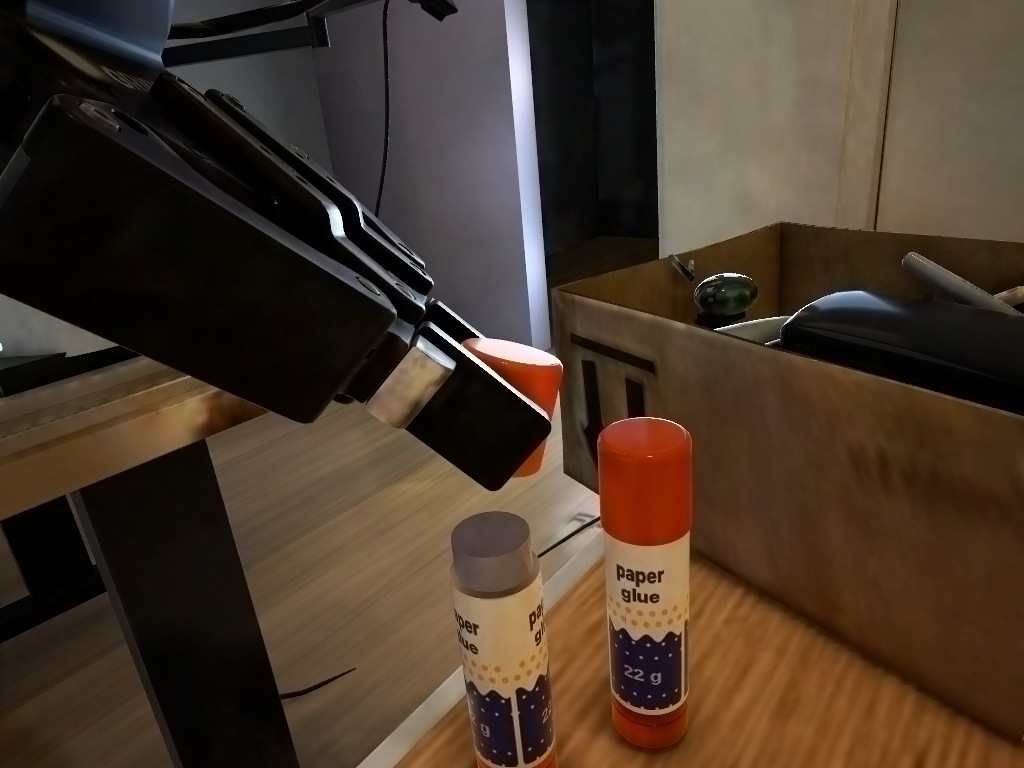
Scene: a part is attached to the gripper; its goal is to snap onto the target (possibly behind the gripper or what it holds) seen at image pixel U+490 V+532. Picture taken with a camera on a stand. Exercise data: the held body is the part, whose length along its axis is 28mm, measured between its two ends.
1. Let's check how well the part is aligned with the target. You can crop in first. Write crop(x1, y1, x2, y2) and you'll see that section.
crop(340, 280, 650, 590)
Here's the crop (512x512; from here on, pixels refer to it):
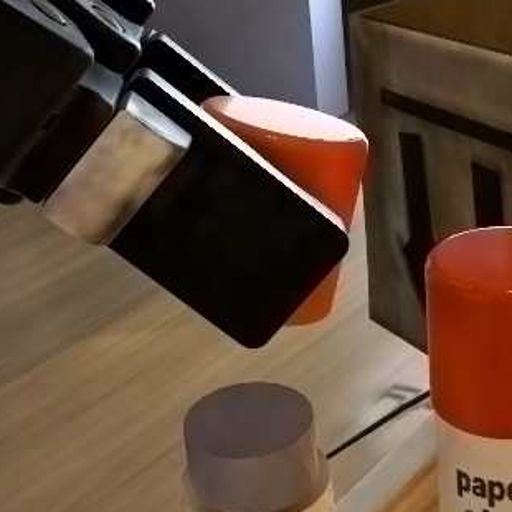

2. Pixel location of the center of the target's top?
(248, 417)

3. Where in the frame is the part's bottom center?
(246, 291)

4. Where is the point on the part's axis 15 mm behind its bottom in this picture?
(267, 199)

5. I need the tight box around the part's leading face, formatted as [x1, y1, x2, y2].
[162, 257, 330, 329]

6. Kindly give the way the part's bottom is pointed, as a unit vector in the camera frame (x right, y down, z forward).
[-0.21, 0.94, 0.26]

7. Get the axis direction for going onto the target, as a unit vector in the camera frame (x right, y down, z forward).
[0.09, 0.92, 0.37]

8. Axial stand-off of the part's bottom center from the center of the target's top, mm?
23.5 mm

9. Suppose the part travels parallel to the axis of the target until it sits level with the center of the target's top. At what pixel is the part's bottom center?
(261, 420)

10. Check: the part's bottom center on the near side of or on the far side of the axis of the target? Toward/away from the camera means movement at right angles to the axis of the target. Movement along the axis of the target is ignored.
Near side

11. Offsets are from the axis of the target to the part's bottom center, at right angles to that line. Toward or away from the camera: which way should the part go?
Away from the camera

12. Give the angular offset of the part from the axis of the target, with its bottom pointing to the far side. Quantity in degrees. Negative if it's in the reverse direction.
-5

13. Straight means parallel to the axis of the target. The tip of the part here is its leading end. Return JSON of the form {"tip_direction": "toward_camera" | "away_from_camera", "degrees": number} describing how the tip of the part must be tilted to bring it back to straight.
{"tip_direction": "away_from_camera", "degrees": 5}

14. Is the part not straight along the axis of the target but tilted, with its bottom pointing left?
Yes

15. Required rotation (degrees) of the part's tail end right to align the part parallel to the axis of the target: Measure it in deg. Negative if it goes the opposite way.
-18

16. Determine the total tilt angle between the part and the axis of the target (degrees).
19

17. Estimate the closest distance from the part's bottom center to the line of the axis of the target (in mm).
2.4
